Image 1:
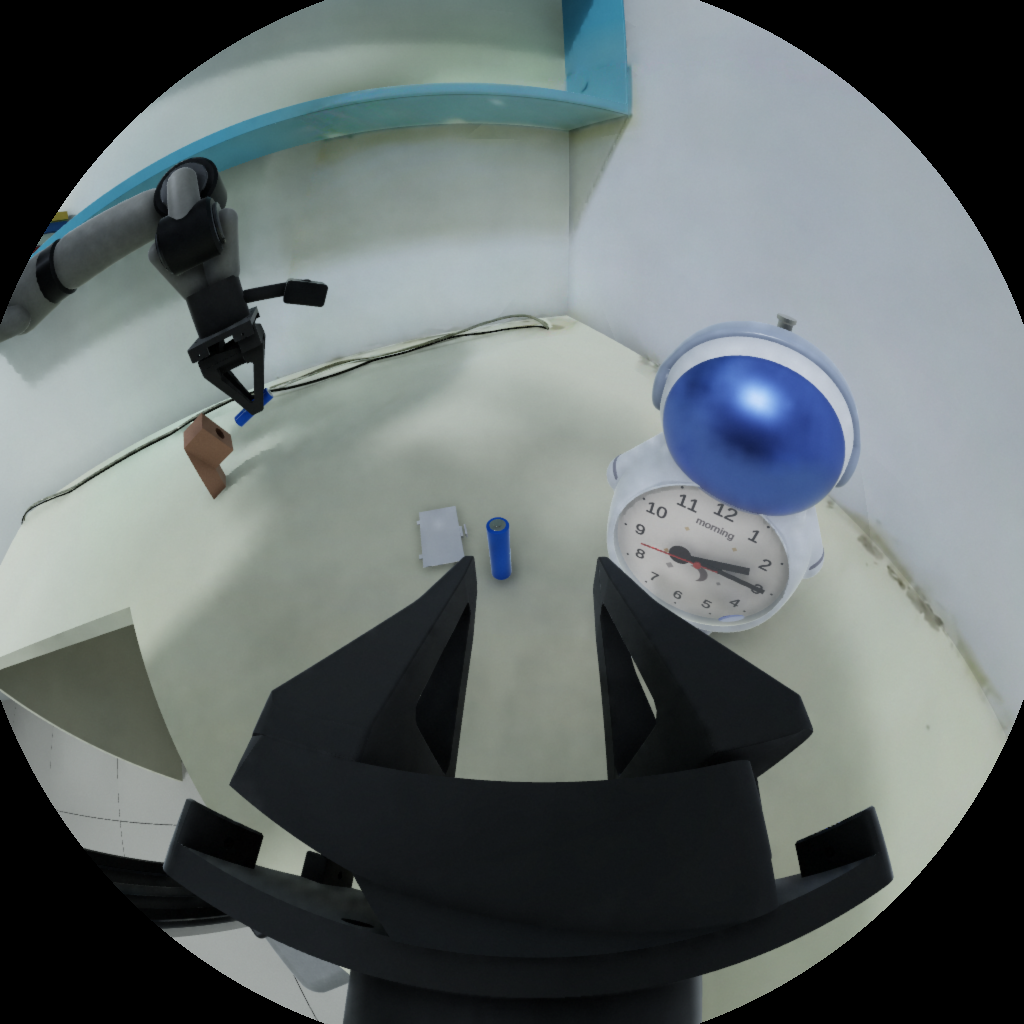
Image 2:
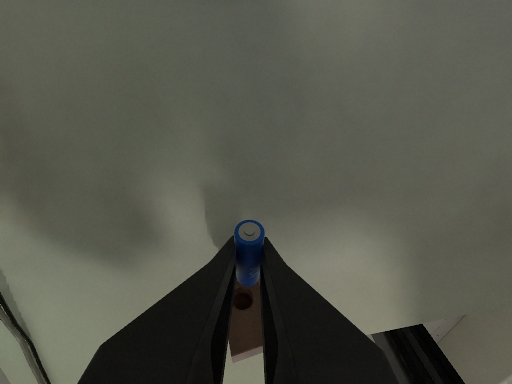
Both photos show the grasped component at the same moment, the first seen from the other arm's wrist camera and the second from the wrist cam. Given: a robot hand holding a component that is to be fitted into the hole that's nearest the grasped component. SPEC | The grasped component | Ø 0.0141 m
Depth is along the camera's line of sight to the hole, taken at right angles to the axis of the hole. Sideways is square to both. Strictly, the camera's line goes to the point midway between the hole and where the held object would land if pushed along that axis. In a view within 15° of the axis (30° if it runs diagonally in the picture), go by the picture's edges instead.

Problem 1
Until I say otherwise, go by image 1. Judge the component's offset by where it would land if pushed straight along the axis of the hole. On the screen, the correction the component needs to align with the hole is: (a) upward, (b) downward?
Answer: (a) upward
